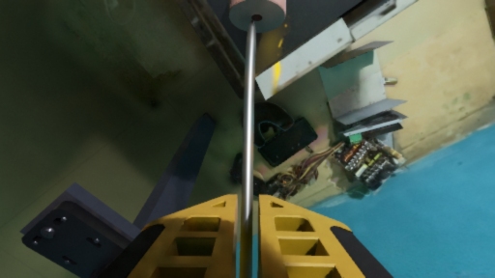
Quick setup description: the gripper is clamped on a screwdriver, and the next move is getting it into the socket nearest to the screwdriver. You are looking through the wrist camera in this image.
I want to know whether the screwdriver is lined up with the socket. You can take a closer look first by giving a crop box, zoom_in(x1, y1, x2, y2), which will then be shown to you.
zoom_in(200, 0, 300, 100)
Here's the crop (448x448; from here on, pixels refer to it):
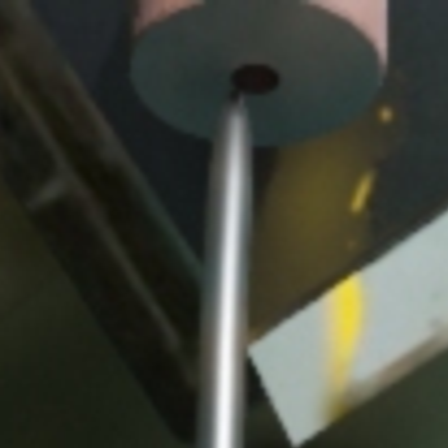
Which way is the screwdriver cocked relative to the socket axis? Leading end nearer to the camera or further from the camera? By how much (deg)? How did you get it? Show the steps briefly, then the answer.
If it were straight, the screwdriver would be seen about 59° from end-on
It's seen about 46° from end-on
Its back end leans 59 - 46 = 13° nearer to the camera, so its leading end points further from the camera
=> Further, 13°
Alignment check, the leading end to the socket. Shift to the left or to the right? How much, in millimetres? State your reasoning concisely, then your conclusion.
Leading end at (234, 93), socket at (255, 79)
Gap along the axis ≈ 2.8 mm
Pushed straight in, it lands at (235, 71)
Its miss has a component of 20.5 px to the left
Scale that way ≈ 8.58 px/mm
Offset = 20.5 / 8.58 = 2.4 mm
=> Right, 2.4 mm
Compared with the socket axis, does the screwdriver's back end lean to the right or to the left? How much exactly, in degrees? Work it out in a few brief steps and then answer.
Leading end at (234, 93)
30 mm back along its center line: (228, 318)
If it were straight, that would be at (223, 345)
The difference has a component of 4.3 px to the right
At about 9.05 px/mm, that's 4.3 / 9.05 = 0.5 mm
Its back end leans asin(0.5 / 30) = 1° that way, so its leading end points to the left
=> Right, 1°
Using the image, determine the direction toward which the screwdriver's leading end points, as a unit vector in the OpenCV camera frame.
[0.03, -0.96, 0.28]
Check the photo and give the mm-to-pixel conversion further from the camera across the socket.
5.1
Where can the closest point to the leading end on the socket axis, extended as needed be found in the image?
(254, 102)
